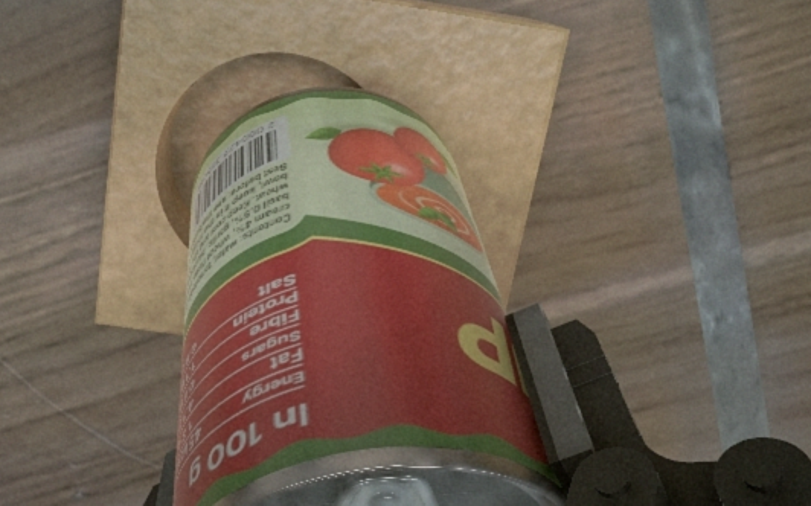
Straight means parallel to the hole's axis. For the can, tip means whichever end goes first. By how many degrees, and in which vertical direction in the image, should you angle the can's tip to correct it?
23° down

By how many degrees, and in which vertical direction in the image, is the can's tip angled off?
23° up

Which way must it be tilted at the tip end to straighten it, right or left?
right

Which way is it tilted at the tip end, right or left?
left

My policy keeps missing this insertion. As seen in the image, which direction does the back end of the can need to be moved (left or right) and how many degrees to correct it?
Left, 4 degrees

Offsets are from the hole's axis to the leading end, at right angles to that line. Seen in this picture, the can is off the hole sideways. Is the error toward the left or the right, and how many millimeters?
Toward the right, 13.3 mm

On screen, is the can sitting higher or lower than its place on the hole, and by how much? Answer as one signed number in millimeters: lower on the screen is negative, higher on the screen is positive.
+0.9 mm
